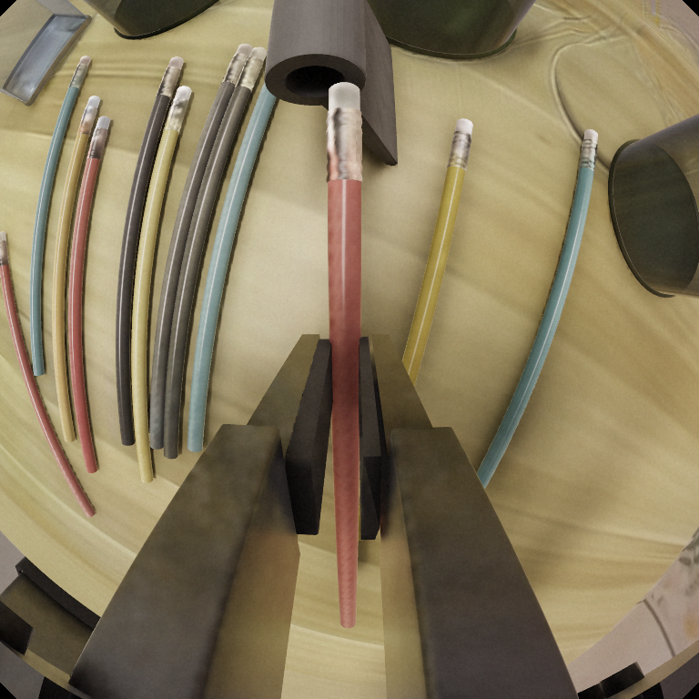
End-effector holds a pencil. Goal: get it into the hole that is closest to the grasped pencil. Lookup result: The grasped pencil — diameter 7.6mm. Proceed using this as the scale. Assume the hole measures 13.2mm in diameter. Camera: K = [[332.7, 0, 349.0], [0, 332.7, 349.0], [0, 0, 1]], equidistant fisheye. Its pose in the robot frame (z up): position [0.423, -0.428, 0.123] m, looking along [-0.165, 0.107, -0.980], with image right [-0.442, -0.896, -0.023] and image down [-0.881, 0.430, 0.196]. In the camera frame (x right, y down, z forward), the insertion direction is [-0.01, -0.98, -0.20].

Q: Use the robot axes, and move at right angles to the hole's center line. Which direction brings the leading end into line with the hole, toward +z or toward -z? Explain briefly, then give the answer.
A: Move to the right ≈ -6.3 mm, along [-0.43, -0.90, -0.08]
Move further from the camera ≈ -0.2 mm, along [0.04, 0.07, -1.00]
z: -6.3 × -0.08 + -0.2 × -1.0 = 0.7 mm
Answer: +z
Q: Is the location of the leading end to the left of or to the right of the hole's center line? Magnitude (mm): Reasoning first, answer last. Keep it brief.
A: Leading end at (344, 87), hole at (315, 82)
Gap along the axis ≈ 1.2 mm
Pushed straight in, it lands at (344, 82)
Its miss has a component of 29.1 px to the right
Scale that way ≈ 4.64 px/mm
Offset = 29.1 / 4.64 = 6.3 mm
Answer: Right, 6.3 mm
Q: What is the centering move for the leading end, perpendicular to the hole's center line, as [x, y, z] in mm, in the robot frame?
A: [2.7, 5.6, 0.7]
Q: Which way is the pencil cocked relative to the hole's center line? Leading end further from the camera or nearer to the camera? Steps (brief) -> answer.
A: If it were straight, the pencil would be seen about 56° from end-on
It's seen about 63° from end-on
Its rear end leans 63 - 56 = 7° further from the camera, so its leading end points nearer to the camera
Answer: Nearer
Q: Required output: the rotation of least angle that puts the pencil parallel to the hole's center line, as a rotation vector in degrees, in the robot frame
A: [3, 6, 0]
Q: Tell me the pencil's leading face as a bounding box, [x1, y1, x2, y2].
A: [329, 80, 359, 93]
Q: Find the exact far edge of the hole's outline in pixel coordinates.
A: (316, 97)
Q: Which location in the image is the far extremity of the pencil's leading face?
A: (343, 93)
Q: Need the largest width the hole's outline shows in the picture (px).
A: 61 px
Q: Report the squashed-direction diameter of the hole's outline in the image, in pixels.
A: 31 px
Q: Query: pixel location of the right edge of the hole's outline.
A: (346, 82)
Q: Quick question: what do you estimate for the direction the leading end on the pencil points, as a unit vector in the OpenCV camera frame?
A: [0.00, -0.95, -0.30]
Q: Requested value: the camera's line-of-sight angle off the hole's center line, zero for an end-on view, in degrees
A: 55°
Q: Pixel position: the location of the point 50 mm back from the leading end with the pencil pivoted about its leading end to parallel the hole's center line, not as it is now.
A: (345, 312)
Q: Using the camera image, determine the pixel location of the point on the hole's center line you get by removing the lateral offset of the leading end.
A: (315, 86)
